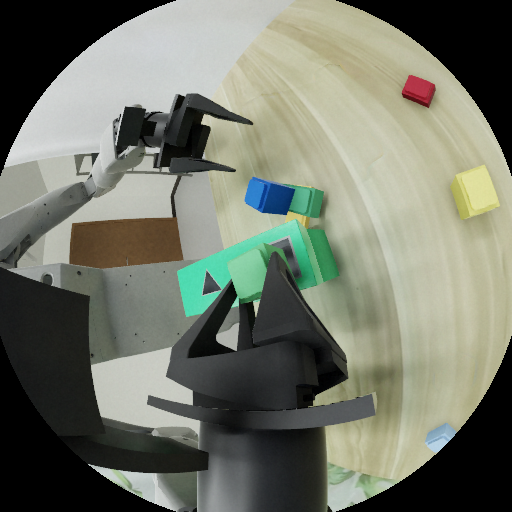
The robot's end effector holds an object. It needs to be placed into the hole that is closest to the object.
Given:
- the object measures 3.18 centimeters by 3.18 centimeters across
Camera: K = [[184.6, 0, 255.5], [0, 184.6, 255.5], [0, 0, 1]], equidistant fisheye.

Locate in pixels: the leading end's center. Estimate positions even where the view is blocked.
[273, 274]

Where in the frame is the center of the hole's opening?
[276, 262]

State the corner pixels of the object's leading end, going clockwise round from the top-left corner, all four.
[251, 264], [282, 249], [297, 284], [264, 297]

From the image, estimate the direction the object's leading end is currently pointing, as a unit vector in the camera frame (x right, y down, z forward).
[0.46, 0.08, 0.88]

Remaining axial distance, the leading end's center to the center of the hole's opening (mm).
2 mm

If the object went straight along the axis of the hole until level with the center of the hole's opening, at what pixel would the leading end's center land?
[274, 274]

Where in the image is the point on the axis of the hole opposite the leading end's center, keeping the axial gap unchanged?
[275, 262]

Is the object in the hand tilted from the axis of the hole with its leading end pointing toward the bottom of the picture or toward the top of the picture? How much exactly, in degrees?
0 deg

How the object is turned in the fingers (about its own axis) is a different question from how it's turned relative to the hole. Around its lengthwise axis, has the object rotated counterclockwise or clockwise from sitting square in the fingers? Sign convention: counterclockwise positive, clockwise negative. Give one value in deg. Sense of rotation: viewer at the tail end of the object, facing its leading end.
0

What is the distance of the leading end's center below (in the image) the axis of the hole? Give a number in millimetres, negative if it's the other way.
10

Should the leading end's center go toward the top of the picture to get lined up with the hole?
Yes

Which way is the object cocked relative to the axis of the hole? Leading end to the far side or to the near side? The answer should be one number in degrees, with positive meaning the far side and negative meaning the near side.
0

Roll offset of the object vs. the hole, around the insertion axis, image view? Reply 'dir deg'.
ccw 7

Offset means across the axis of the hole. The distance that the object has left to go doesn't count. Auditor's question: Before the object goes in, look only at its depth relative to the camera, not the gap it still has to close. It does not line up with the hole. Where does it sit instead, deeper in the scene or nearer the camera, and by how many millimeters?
Deeper in the scene, 2 mm

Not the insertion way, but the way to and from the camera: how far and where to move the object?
2 mm closer to the camera

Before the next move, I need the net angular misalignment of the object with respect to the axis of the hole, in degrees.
1 deg
